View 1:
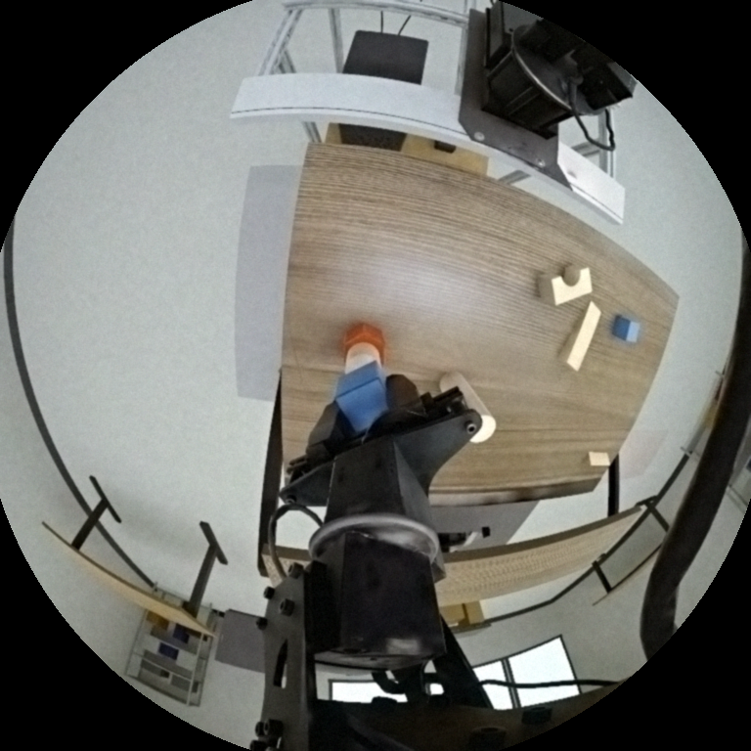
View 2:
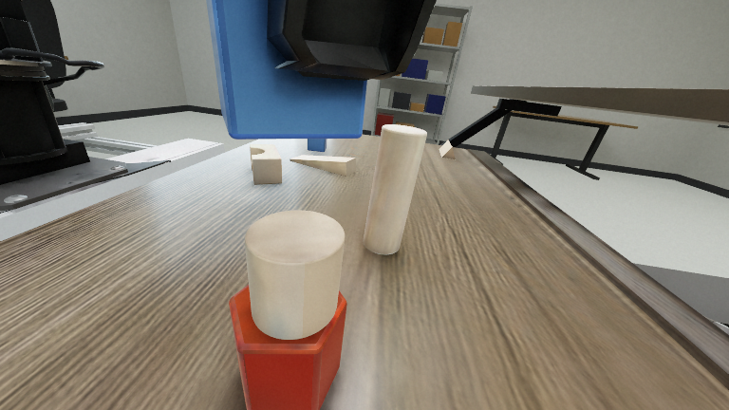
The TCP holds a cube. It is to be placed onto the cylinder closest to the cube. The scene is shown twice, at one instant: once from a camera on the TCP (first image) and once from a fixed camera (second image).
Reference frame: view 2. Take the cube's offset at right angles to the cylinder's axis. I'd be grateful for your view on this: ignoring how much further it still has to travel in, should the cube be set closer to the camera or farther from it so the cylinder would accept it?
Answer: closer

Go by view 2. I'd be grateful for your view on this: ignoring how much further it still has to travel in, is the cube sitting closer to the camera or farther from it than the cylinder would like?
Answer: farther

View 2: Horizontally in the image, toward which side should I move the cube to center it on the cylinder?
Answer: The right.

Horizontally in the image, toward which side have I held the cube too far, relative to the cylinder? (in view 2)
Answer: The left.
